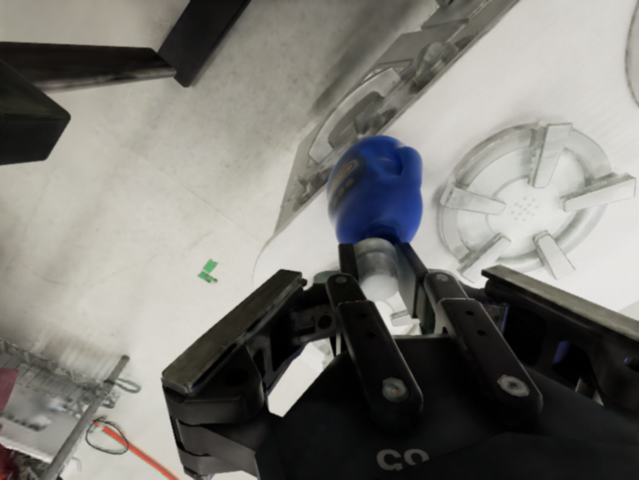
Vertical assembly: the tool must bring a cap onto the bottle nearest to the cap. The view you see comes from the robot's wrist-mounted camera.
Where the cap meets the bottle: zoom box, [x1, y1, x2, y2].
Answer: [330, 210, 430, 310]
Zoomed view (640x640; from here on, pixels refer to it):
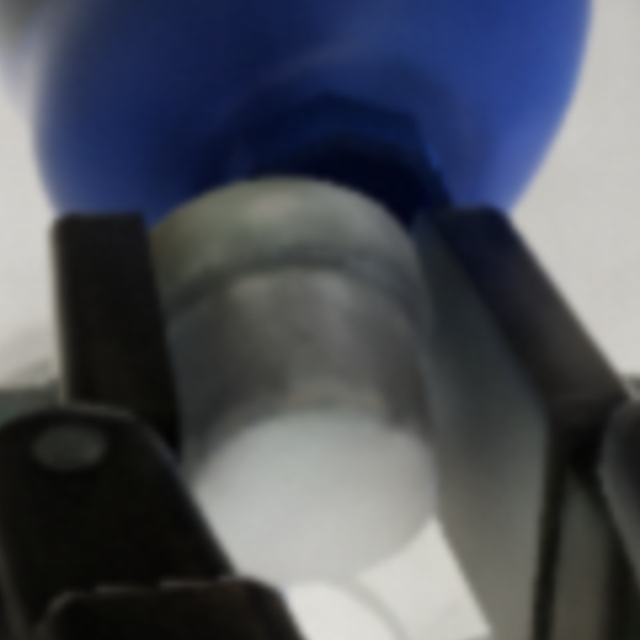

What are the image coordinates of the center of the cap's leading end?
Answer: (266, 294)

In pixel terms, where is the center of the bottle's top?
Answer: (341, 237)

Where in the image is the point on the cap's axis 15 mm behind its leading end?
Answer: (295, 420)

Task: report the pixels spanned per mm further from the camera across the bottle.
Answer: 10.4

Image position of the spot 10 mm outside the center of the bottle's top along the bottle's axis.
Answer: (360, 305)

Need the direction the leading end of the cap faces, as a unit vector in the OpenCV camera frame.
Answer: [-0.02, -0.60, 0.80]

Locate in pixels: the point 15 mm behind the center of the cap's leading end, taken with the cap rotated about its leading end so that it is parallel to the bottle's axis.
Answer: (289, 402)

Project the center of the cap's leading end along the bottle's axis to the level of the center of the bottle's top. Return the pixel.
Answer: (263, 277)

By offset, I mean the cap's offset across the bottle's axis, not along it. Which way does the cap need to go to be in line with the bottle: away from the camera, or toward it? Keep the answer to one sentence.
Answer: It needs to go toward the camera.

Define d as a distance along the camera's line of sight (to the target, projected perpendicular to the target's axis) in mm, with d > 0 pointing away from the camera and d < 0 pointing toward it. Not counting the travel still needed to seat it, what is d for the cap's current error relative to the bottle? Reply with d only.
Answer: 2.1

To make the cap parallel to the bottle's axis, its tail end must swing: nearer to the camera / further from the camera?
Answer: nearer

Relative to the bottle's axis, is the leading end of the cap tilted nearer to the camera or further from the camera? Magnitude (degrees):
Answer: 7° nearer

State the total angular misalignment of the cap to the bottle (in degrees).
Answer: 7

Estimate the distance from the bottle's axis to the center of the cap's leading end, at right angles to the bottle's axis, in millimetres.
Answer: 7.2
